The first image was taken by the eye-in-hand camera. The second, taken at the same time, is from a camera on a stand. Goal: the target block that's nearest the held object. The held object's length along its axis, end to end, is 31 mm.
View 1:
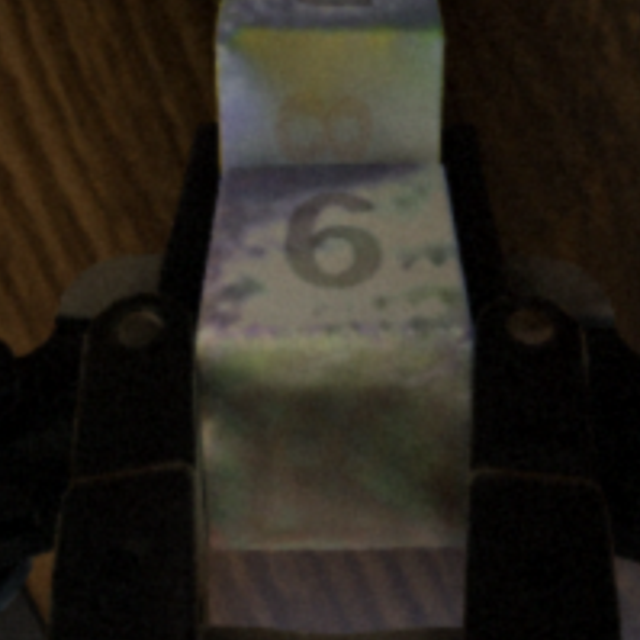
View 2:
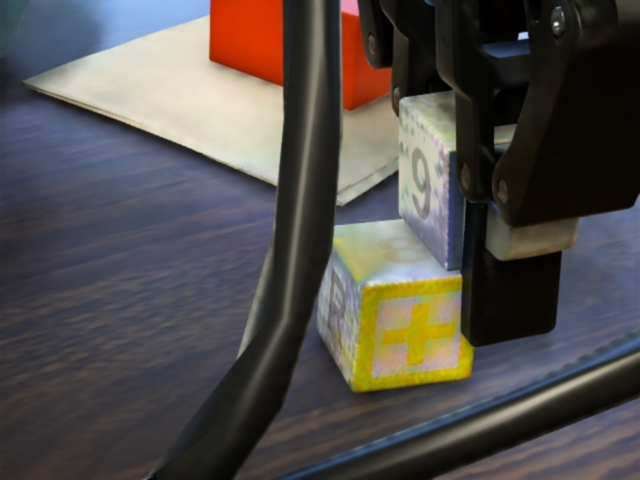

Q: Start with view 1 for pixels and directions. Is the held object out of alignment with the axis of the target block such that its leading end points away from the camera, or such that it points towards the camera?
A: Away
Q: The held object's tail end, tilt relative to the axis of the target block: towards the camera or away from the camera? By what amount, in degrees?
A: 4° towards
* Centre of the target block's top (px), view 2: (402, 248)
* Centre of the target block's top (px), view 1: (329, 129)
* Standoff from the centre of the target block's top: 1.5 mm
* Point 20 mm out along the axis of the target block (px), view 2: (409, 169)
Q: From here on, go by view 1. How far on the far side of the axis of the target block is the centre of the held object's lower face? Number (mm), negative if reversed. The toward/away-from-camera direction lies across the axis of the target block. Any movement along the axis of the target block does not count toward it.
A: 19.3
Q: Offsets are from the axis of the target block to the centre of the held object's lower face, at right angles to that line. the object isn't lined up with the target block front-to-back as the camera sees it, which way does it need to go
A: forward, toward the camera
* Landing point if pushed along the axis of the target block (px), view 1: (334, 246)
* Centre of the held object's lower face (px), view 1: (334, 254)
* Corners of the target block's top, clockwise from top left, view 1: (212, 33), (446, 31), (439, 219), (221, 220)
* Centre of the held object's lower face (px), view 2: (479, 233)
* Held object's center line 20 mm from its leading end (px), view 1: (335, 371)
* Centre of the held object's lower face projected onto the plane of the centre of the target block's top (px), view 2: (479, 239)
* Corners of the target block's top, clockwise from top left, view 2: (321, 224), (438, 213), (486, 272), (362, 286)
